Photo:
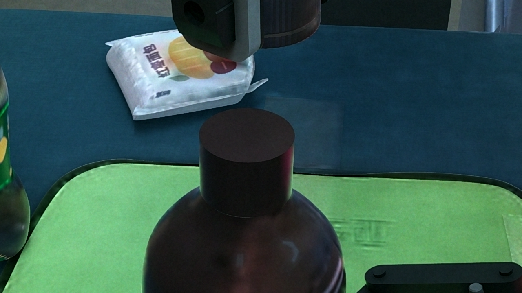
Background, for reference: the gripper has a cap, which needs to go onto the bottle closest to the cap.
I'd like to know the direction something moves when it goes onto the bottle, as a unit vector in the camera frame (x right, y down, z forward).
[-0.01, 0.82, 0.58]

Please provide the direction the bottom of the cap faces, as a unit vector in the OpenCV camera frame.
[0.00, 0.81, 0.59]

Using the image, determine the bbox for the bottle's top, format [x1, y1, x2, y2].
[198, 107, 294, 161]

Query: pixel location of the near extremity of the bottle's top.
(246, 162)

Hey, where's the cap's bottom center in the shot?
(260, 20)

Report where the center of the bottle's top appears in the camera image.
(246, 133)

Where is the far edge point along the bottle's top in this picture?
(247, 107)

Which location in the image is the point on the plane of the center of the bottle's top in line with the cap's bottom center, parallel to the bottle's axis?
(259, 124)

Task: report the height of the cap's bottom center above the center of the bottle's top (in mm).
34 mm

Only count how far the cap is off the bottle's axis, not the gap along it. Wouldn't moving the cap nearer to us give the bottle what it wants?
Yes

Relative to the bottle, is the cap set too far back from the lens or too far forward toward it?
Too far back from the lens, 5 mm.

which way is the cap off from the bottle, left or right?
right

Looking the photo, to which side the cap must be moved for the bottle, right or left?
Left
